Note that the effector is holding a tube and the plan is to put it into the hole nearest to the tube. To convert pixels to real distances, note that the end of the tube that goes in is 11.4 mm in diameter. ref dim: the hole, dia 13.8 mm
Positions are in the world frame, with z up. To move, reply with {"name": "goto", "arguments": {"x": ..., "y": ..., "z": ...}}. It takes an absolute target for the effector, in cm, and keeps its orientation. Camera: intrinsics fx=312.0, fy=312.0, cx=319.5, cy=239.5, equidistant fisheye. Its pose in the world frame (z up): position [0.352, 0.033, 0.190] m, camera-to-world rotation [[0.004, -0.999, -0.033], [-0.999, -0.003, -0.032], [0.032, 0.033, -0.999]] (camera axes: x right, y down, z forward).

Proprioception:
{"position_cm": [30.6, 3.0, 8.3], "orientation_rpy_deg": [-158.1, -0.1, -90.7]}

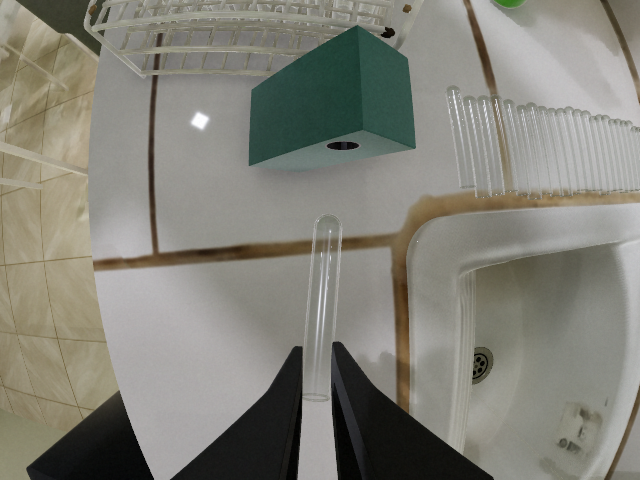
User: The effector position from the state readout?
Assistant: [30.6, 3.0, 8.3]

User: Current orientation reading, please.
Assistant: [-158.1, -0.1, -90.7]
